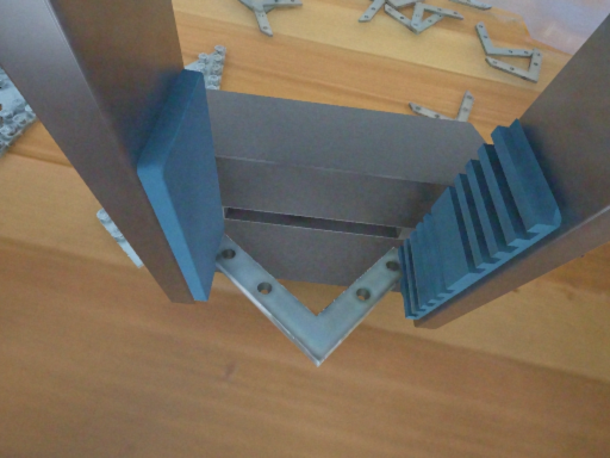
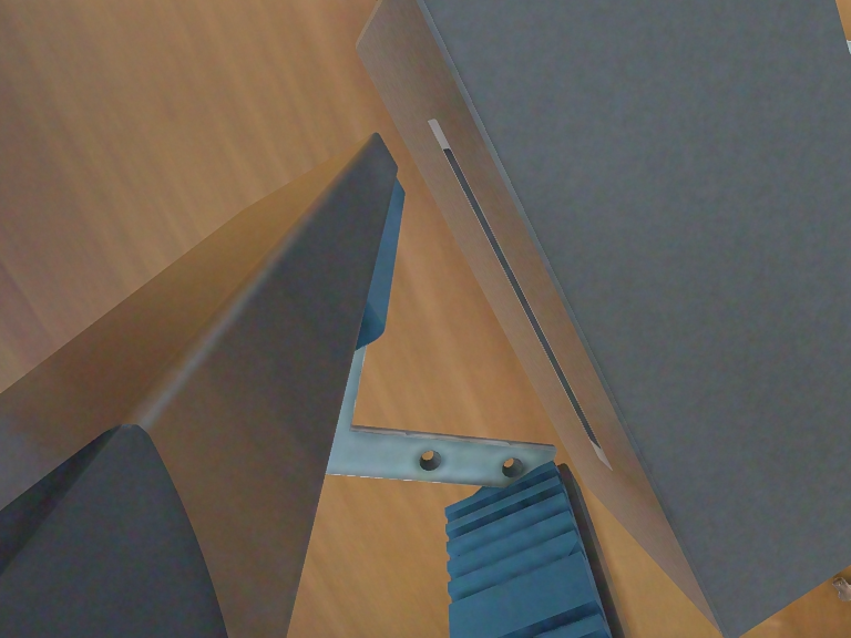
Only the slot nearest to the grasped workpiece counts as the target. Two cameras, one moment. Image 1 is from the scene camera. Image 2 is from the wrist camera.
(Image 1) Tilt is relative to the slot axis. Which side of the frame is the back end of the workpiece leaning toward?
Right

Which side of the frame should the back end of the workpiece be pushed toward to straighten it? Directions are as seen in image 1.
Left

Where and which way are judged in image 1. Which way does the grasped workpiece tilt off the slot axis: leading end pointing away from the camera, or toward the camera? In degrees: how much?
toward, 1 deg

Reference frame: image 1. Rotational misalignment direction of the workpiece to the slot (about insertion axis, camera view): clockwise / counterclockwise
clockwise

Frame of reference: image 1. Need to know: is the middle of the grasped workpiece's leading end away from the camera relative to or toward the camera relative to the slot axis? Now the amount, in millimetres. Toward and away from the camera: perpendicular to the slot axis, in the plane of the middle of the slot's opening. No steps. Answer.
away, 0.2 mm

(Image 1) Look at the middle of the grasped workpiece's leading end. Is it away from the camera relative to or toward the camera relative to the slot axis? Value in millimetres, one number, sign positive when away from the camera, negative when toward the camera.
0.2
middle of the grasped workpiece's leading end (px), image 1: (311, 241)
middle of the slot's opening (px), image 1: (313, 223)
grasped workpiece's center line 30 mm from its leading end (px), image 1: (317, 341)
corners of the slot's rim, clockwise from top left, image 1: (223, 206), (402, 227), (398, 238), (224, 218)
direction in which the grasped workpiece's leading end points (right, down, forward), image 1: [-0.03, -0.68, 0.73]
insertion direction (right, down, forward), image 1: [0.05, -0.67, 0.74]
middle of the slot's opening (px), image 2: (527, 309)
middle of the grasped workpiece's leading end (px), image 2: (481, 334)
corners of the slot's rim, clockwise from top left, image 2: (442, 149), (450, 148), (602, 450), (590, 439)
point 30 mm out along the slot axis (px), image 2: (356, 411)
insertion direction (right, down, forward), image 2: [0.86, -0.51, 0.06]
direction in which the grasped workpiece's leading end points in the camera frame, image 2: [0.82, -0.57, 0.03]
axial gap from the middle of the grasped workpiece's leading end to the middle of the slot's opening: 7.9 mm
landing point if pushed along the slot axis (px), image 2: (526, 308)
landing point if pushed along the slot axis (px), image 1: (312, 223)
